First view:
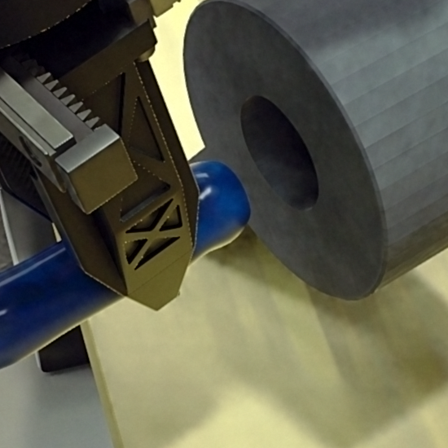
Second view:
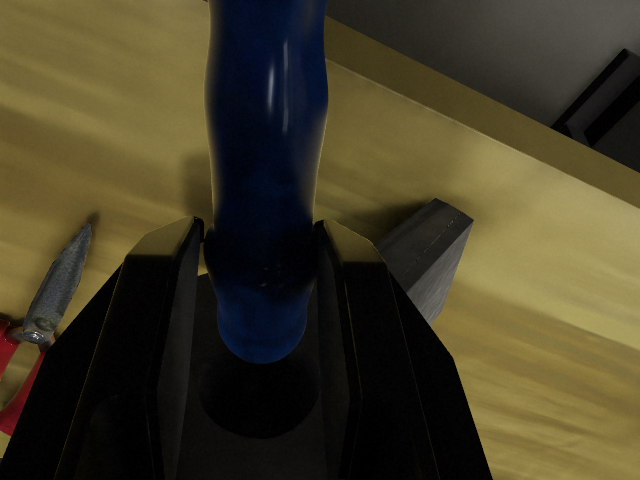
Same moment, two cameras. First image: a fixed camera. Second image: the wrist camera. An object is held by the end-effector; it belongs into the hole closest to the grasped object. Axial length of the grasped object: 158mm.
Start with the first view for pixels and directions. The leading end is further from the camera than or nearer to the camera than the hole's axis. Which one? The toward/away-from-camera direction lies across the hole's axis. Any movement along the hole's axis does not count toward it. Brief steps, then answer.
The first view: leading end at (232, 190), hole at (279, 153)
The second view: leading end at (261, 337), hole at (259, 381)
Let g be the gap along the axis, d the offset away from the first view's camera, and s the offset downward in the first view
s ≈ 2.1 mm
In the first view it looks 12.5 mm out along the axis: 0.91 g + 0.42 d = 12.5
In the second view it looks 0.3 mm across the axis (right is positive): 0.69 d - 0.73 s = 0.3
Solving: g = 12.5 mm, d = 2.7 mm
Answer: further

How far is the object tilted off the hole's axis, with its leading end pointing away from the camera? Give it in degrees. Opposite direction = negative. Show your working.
Leading end at (232, 190)
50 mm back along its center line: (35, 301)
If it were straight, that would be at (35, 300)
The difference has a component of 0.6 px further from the camera
At about 1.38 px/mm, that's 0.6 / 1.38 = 0.4 mm
Its back end leans asin(0.4 / 50) = 0° that way
Answer: 0
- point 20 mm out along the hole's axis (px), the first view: (203, 195)
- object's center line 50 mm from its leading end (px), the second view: (266, 149)
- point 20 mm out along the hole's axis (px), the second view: (260, 329)
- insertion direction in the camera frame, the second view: [-0.08, 0.70, 0.71]
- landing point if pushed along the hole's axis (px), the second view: (261, 369)
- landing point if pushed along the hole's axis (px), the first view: (279, 164)

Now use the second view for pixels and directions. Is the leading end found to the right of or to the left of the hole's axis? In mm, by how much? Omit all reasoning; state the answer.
right, 0.3 mm
